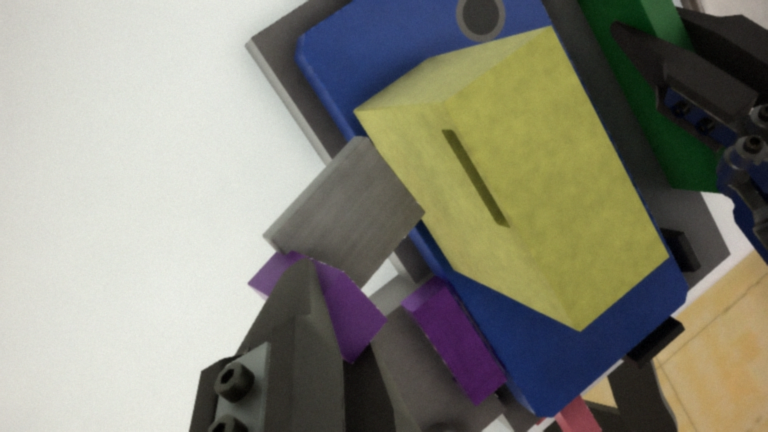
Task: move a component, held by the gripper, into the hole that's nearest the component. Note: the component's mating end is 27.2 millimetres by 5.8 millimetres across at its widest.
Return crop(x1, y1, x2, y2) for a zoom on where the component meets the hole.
crop(140, 0, 490, 350)
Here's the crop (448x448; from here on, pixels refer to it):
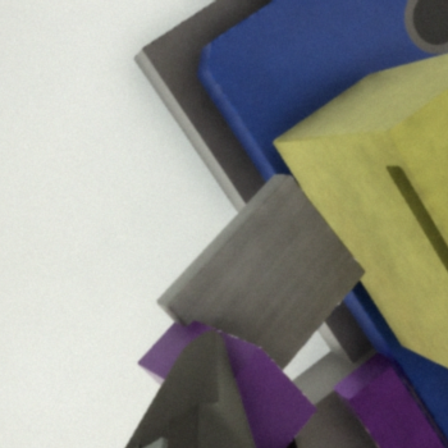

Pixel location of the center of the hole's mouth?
(430, 229)

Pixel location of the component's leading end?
(322, 223)

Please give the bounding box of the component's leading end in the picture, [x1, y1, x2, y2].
[274, 171, 367, 272]

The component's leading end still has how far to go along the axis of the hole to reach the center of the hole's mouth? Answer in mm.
13.9 mm

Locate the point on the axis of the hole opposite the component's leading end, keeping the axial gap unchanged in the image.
(373, 272)

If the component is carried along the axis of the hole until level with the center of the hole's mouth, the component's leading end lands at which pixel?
(377, 183)

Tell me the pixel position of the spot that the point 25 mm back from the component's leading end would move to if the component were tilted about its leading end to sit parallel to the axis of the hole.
(219, 298)

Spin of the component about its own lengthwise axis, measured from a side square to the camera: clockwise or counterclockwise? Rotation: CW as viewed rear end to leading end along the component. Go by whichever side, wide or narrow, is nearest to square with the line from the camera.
Clockwise

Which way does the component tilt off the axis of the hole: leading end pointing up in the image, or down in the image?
Up

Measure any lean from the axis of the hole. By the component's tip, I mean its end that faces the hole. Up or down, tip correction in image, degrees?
Down 12°

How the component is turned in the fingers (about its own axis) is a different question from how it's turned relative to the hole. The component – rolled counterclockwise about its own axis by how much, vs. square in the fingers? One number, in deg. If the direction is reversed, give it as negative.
1

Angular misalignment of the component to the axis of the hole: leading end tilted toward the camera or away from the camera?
Away

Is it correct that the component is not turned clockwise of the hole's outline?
No

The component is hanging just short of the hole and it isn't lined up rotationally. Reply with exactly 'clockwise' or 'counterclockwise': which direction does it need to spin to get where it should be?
counterclockwise

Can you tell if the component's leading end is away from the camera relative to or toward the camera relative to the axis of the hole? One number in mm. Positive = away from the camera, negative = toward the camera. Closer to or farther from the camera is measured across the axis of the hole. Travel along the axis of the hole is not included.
9.2

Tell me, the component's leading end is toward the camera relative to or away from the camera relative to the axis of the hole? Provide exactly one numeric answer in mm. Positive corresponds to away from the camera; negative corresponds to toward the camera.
9.2
